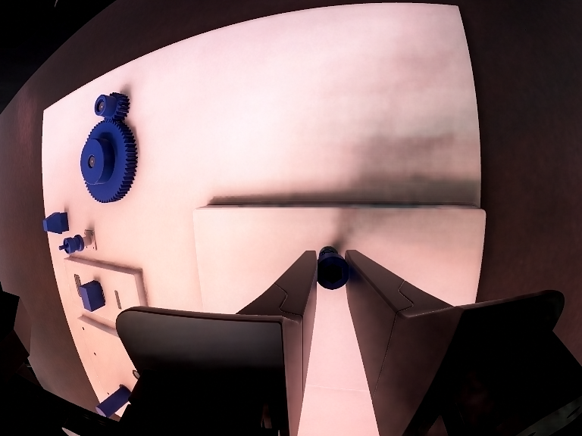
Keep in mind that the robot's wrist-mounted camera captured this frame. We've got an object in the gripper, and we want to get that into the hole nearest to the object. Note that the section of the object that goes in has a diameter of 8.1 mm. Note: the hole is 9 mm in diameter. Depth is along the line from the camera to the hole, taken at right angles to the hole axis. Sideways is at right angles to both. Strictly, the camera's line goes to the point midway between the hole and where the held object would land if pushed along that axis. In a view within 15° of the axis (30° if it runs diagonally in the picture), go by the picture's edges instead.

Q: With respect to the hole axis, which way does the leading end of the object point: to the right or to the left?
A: left

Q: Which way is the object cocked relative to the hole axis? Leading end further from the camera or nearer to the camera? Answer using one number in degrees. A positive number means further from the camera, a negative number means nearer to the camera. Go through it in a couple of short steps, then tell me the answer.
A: Leading end at (327, 257)
20 mm back along its center line: (330, 267)
If it were straight, that would be at (319, 271)
The difference has a component of 8.5 px nearer to the camera
At about 2.38 px/mm, that's 8.5 / 2.38 = 3.6 mm
Its tail end leans asin(3.6 / 20) = 10° that way, so its leading end points further from the camera
Answer: 10
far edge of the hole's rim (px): (324, 263)
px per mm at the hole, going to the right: 2.1
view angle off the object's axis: 12 deg
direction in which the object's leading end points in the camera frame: [0.06, -0.06, 1.00]
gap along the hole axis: 3.4 mm
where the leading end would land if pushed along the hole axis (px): (328, 255)
